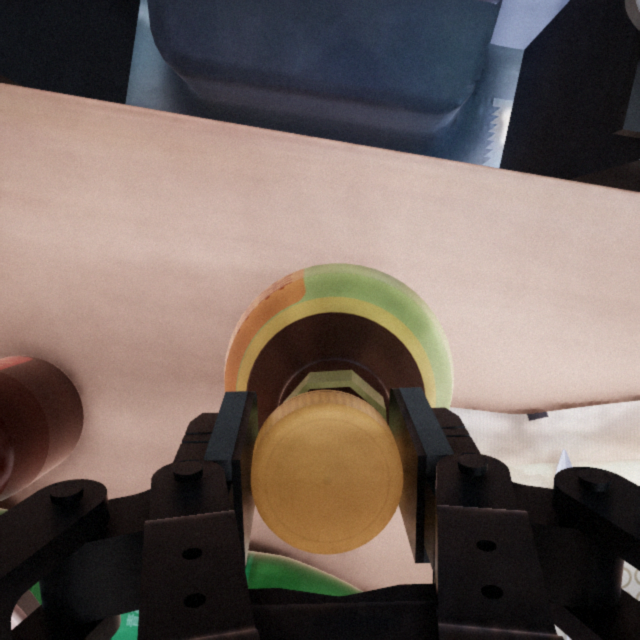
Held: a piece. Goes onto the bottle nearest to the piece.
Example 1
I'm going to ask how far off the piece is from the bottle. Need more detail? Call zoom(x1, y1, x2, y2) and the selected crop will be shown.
zoom(190, 300, 470, 580)
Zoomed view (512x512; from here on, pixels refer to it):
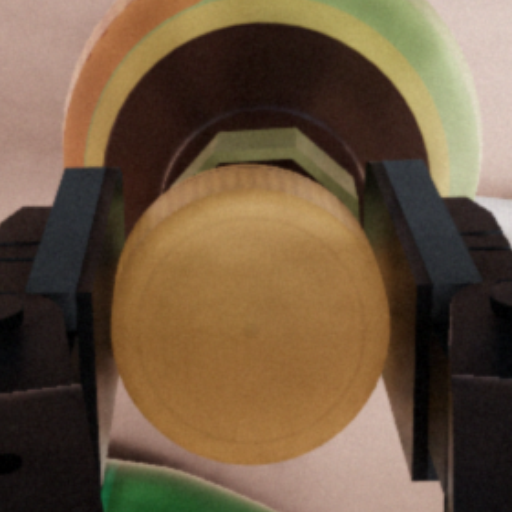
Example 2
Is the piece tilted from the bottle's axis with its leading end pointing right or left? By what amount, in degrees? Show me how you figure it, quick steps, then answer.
Leading end at x=247, y=293
10 mm back along its center line: x=250, y=315
If it were straight, that would be at x=244, y=322
The difference has a component of 5.0 px right
At about 8.89 px/mm, that's 5.0 / 8.89 = 0.6 mm
Its back end leans asin(0.6 / 10) = 3° that way, so its leading end points left
So: 3° left
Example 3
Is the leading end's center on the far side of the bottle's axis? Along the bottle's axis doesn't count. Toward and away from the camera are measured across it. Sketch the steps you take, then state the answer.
Leading end at x=247, y=293, bottle at x=262, y=246
Gap along the axis ≈ 5.1 mm
Pushed straight on, it lands at x=248, y=280
Its miss has a component of 35.2 px to the far side
Scale that way ≈ 7.83 px/mm
Offset = 35.2 / 7.83 = 4.5 mm
So: Yes
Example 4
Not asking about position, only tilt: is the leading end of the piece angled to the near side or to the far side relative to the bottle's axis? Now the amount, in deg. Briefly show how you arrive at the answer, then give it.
Leading end at x=247, y=293
10 mm back along its center line: x=250, y=315
If it were straight, that would be at x=244, y=322
The difference has a component of 7.1 px to the near side
At about 8.6 px/mm, that's 7.1 / 8.6 = 0.8 mm
Its back end leans asin(0.8 / 10) = 5° that way, so its leading end points to the far side
So: 5° to the far side
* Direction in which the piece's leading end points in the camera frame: [-0.02, -0.04, 1.00]
